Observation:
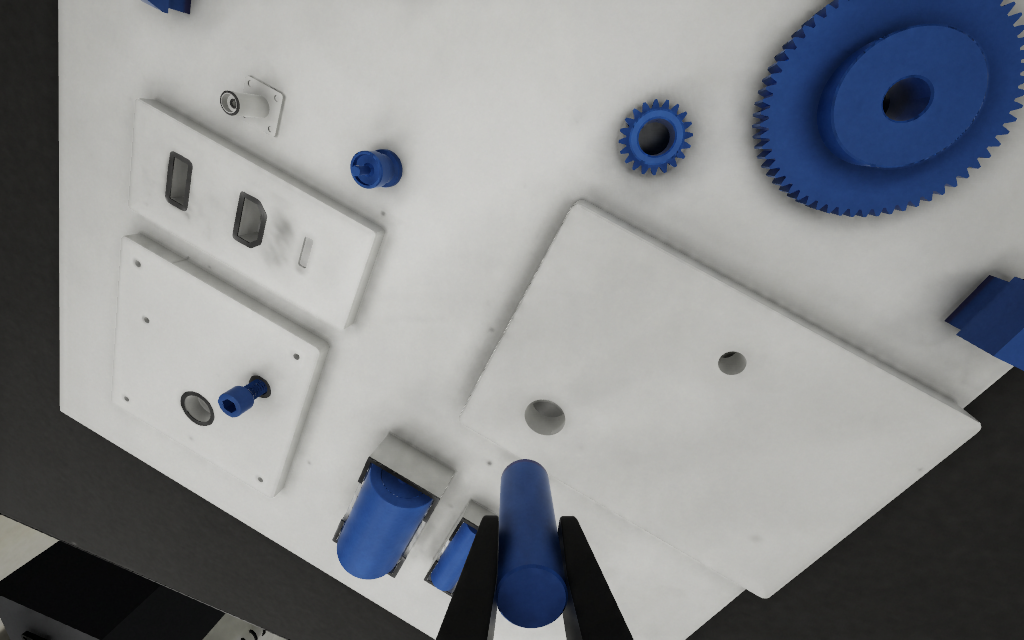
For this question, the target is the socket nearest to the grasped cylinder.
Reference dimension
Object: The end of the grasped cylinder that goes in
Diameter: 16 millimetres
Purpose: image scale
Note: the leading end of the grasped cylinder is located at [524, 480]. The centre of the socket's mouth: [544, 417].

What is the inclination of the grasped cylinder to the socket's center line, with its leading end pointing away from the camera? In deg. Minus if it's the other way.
16
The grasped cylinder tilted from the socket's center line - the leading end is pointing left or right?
left
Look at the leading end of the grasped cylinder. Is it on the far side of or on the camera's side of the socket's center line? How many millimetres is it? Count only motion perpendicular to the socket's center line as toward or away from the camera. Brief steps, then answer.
Leading end at [524, 480], socket at [544, 417]
Gap along the axis ≈ 38.2 mm
Pushed straight in, it lands at [545, 417]
Its miss has a component of 0.1 px towards the camera
Scale that way ≈ 2.04 px/mm
Offset = 0.1 / 2.04 = 0.0 mm
Answer: 0.0 mm
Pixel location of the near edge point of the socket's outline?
[550, 401]
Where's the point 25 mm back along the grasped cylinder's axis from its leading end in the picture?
[527, 527]
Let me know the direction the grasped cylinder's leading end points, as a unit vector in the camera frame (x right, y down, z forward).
[-0.01, -0.15, 0.99]
